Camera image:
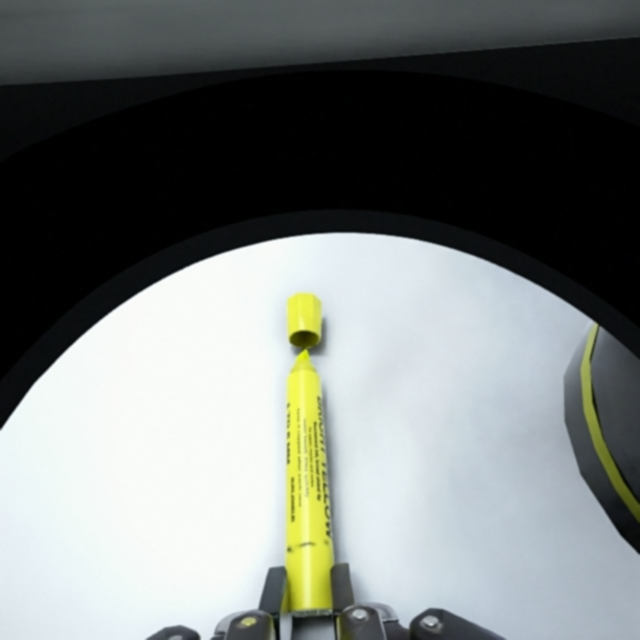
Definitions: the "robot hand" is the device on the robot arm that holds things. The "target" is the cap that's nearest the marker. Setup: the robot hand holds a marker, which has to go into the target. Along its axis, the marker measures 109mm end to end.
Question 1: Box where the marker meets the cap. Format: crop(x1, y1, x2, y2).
crop(250, 310, 350, 410)
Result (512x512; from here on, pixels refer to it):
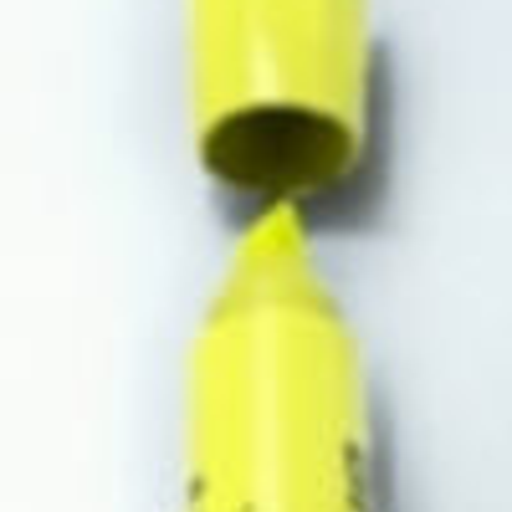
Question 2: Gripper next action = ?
It's lined up and straight, so slide it straight in.
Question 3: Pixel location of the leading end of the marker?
x=273, y=209
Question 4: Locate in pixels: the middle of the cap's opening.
x=277, y=150
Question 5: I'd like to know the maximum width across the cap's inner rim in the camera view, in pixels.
149
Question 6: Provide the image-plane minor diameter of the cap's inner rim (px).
86
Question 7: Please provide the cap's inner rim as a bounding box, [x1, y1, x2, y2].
[202, 105, 351, 192]
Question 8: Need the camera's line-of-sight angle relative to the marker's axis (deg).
55
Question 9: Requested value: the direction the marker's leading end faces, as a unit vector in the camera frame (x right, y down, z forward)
[-0.05, -0.78, 0.62]
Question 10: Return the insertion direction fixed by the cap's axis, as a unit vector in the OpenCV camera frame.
[-0.03, -0.79, 0.61]
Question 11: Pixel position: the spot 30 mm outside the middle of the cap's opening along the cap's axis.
x=281, y=423
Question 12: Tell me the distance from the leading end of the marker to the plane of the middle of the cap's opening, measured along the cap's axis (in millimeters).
7
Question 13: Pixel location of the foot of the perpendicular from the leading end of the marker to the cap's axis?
x=278, y=208
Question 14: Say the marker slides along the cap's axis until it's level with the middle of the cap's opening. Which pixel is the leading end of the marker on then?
x=272, y=151
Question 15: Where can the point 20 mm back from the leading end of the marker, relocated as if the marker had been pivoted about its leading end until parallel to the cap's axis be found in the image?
x=275, y=393
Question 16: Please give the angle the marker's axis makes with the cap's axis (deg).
1
